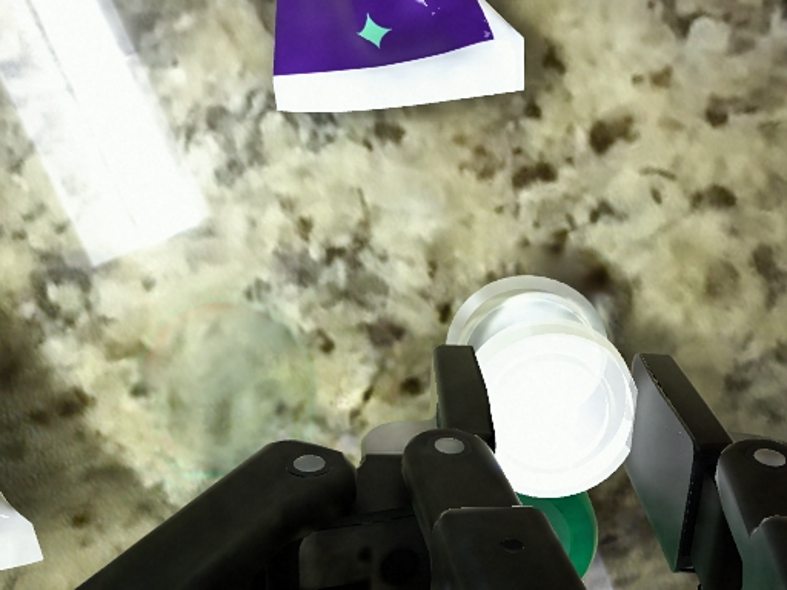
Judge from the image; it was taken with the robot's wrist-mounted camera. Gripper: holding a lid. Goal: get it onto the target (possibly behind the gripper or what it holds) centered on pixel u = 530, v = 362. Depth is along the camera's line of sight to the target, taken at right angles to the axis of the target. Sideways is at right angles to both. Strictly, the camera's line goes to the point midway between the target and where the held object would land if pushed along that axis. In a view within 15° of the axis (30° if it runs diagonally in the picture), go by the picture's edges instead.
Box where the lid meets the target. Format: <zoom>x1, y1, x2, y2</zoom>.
<zoom>390, 290, 690, 590</zoom>
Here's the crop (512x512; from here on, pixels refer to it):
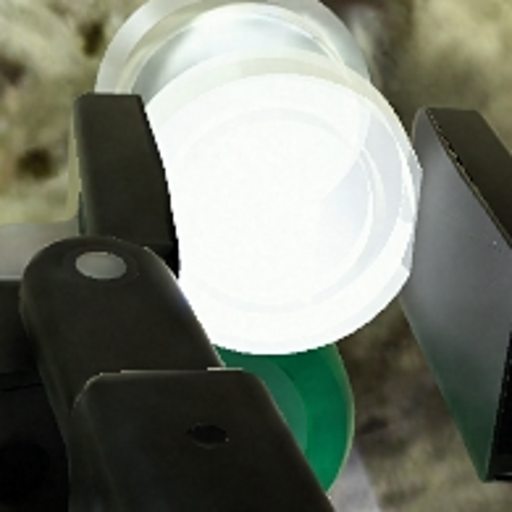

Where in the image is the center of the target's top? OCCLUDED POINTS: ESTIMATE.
(239, 123)

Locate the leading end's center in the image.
(264, 189)

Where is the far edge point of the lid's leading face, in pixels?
(311, 316)

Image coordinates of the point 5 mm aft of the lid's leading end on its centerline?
(271, 208)

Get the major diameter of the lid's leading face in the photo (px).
300

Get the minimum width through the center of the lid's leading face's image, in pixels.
276

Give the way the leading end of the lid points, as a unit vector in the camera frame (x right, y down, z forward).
[0.01, -0.28, 0.96]

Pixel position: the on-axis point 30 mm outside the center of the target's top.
(273, 214)

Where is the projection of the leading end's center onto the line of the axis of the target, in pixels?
(250, 153)

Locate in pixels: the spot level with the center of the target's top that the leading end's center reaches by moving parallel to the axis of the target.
(252, 157)

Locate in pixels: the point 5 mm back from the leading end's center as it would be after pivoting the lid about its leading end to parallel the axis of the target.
(270, 205)

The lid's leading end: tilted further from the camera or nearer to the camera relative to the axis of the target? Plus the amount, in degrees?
4.2° nearer

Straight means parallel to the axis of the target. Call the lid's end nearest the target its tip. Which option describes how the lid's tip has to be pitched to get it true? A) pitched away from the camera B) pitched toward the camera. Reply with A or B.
A

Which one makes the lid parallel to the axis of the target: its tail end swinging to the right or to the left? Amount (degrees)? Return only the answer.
0.2° left

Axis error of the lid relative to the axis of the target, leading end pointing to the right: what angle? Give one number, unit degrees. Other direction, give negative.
-0.2

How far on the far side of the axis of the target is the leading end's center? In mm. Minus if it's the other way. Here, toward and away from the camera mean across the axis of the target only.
4.4
